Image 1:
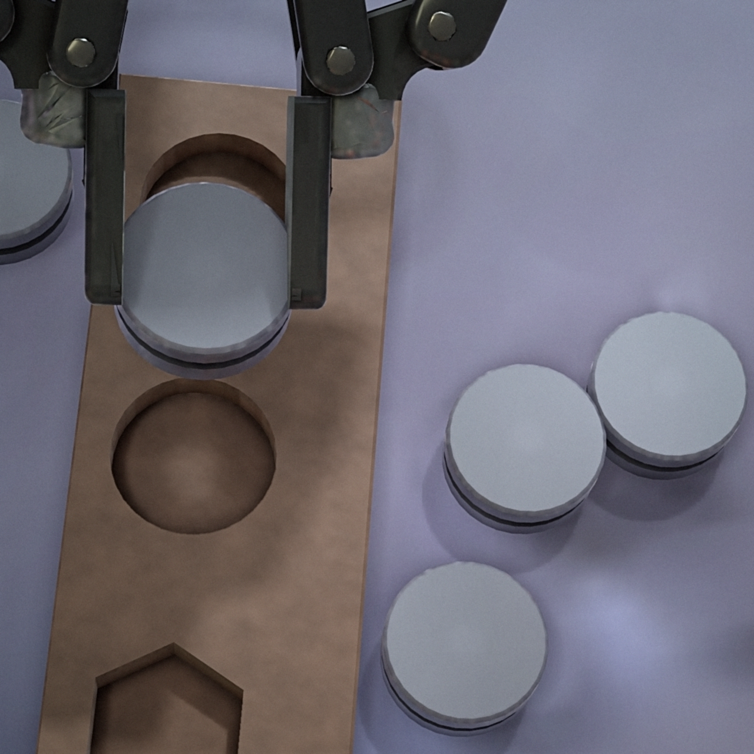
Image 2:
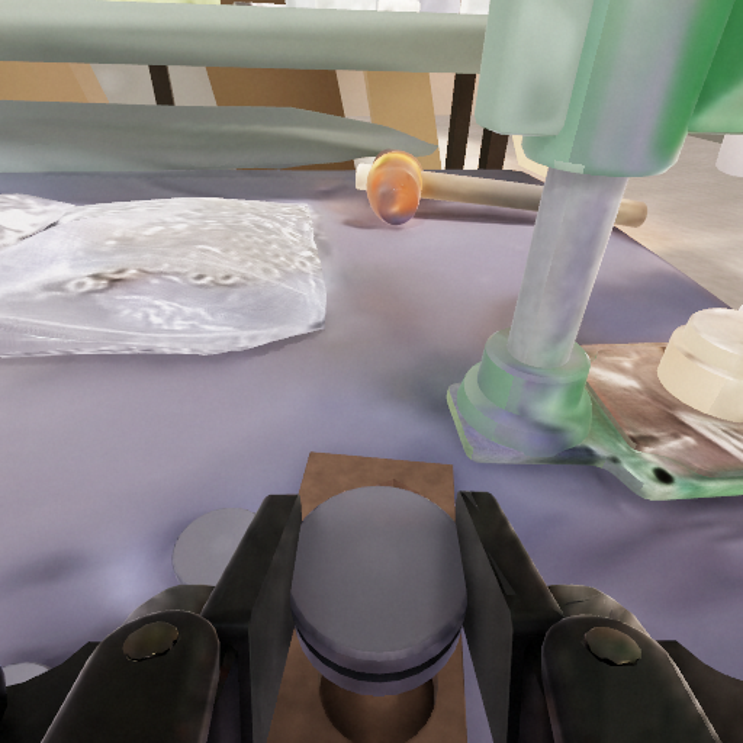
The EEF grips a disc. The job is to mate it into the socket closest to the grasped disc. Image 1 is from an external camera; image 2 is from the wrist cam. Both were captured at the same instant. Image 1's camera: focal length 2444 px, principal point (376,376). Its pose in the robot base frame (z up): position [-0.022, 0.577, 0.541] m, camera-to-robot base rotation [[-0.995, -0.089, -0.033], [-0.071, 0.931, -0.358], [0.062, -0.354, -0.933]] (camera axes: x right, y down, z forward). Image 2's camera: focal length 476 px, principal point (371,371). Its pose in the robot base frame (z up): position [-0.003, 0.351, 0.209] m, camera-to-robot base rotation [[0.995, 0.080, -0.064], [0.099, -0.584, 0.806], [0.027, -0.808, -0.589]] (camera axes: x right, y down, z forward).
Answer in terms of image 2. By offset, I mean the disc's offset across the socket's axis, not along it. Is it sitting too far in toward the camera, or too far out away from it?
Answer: Too far in toward the camera

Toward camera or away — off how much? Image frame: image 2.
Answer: 10.6 mm toward the camera.

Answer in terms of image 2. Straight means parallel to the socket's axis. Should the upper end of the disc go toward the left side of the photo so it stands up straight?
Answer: No
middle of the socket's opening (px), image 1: (193,454)
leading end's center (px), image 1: (202,298)
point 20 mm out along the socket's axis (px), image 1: (192,422)
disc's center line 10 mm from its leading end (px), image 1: (204,277)
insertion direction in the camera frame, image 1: [-0.06, 0.35, 0.93]
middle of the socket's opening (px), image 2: (378,675)
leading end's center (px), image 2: (378,602)
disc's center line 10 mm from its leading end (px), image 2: (378,574)
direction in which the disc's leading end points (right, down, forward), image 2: [0.01, 0.81, 0.59]
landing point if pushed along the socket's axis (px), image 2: (370,717)
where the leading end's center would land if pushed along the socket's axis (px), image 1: (204,408)
